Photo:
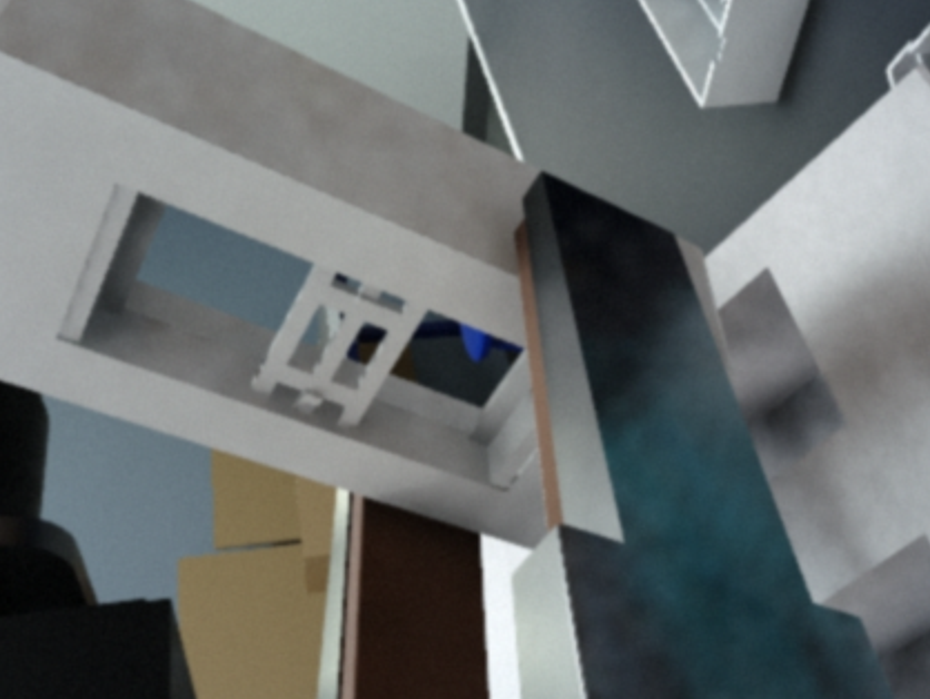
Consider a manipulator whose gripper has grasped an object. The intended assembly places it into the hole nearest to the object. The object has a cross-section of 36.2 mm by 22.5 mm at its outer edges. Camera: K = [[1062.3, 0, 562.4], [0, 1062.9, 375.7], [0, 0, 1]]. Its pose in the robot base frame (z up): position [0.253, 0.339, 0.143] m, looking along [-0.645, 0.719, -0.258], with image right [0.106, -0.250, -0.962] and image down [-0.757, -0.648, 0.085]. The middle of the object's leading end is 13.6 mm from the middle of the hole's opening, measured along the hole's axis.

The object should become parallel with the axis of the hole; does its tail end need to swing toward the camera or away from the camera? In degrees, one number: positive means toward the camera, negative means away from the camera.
19
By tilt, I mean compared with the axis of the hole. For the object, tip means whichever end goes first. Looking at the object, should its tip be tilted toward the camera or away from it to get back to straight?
away
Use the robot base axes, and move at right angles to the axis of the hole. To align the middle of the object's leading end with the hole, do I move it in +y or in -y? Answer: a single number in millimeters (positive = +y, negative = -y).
2.0
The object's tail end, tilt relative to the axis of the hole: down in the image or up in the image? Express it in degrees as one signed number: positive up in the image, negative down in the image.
1
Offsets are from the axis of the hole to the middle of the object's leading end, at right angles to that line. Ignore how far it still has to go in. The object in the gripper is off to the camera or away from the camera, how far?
To the camera, 2.0 mm.
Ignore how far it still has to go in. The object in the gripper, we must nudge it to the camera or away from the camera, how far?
Away from the camera, 2.0 mm.
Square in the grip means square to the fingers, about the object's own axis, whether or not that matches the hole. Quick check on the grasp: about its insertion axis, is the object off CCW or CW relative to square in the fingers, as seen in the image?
CCW
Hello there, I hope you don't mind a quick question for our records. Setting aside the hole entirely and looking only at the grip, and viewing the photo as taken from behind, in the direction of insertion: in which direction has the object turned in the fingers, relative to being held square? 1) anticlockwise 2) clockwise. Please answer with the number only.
1
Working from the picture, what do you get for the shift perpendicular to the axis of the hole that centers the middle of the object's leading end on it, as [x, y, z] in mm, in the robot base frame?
[-0.3, 2.0, 0.6]
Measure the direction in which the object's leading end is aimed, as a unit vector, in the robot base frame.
[-0.42, -0.15, -0.89]
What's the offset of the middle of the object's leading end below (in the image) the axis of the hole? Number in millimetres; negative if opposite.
0.5
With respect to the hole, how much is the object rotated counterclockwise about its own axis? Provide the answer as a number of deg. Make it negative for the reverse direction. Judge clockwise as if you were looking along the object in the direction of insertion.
3
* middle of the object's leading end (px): x=639, y=411
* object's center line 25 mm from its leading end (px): x=458, y=339
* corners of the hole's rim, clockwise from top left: x=569, y=438, x=767, y=266, x=856, y=416, x=626, y=587
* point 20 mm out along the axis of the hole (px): x=596, y=390
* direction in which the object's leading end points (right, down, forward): [0.85, 0.34, 0.40]
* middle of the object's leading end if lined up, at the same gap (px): x=630, y=403
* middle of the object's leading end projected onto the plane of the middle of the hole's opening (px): x=705, y=436
